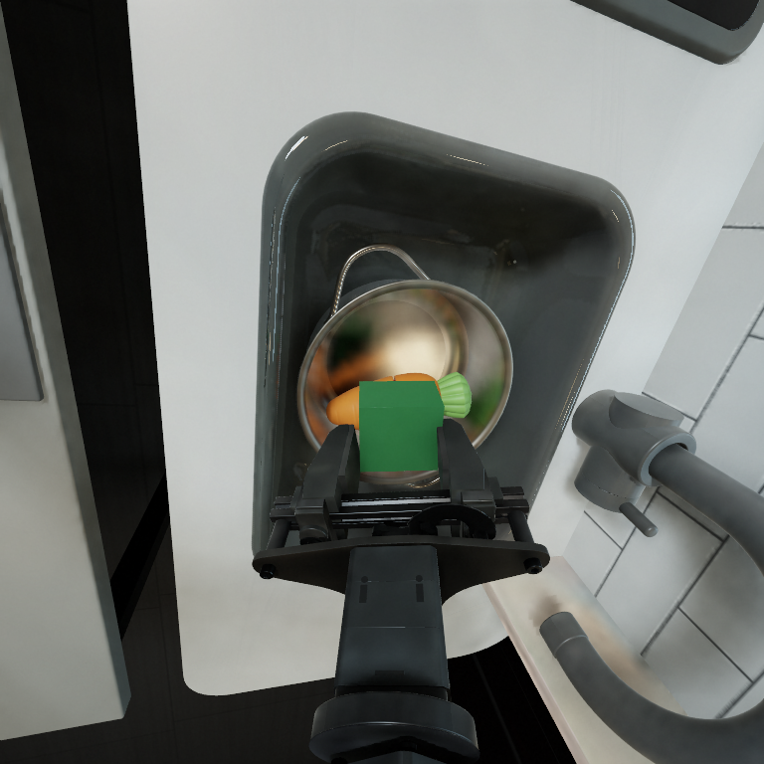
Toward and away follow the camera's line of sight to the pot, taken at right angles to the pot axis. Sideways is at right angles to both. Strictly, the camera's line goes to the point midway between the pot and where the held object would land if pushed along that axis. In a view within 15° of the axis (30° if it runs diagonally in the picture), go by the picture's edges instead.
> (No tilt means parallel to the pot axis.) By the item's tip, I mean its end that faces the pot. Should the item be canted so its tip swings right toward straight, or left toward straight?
Left

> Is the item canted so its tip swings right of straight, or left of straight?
Right

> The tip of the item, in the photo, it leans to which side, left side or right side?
right

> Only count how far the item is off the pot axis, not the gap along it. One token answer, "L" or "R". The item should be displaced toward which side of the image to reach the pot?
R

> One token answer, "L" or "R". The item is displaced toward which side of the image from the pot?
L

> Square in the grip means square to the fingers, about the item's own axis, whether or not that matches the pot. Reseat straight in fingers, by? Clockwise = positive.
-7°

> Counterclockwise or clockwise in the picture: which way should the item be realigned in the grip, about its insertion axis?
counterclockwise
